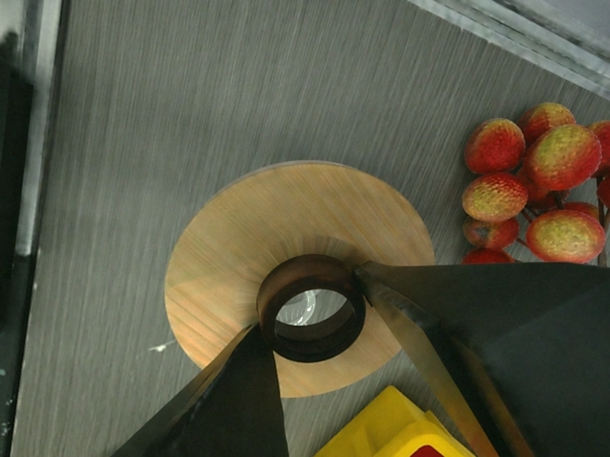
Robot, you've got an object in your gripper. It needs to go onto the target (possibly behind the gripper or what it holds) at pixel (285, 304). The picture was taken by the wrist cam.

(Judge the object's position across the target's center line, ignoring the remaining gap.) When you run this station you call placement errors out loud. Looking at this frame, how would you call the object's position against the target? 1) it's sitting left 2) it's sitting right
2
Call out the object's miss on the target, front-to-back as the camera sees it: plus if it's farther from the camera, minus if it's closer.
-13.6 mm
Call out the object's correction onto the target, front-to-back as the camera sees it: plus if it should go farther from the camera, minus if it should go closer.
+13.6 mm
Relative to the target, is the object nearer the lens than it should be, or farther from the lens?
Nearer
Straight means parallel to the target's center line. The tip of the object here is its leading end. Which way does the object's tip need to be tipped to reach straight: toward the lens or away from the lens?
Away from the lens, by 8°.
